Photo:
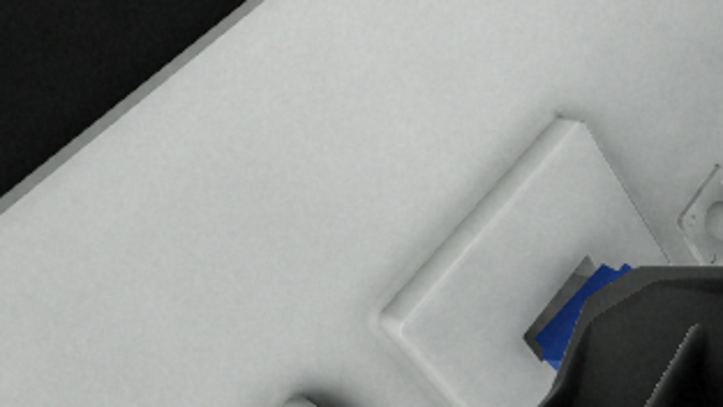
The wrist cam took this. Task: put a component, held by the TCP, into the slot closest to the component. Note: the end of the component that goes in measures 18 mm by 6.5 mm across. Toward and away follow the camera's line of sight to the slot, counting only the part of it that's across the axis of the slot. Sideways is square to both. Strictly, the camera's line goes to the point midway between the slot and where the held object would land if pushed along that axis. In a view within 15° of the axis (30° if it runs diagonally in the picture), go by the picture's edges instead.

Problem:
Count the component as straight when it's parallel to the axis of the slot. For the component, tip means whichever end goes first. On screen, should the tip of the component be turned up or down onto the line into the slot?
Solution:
down

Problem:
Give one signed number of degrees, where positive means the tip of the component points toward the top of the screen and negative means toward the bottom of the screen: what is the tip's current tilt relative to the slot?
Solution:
5.8

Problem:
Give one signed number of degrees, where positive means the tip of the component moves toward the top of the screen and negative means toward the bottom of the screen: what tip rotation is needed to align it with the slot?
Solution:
-5.8

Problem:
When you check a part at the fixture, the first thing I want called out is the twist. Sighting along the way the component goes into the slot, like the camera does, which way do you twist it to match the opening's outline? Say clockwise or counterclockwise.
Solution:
clockwise

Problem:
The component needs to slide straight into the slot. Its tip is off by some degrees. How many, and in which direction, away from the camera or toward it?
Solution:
20.0 degrees, away from the camera.
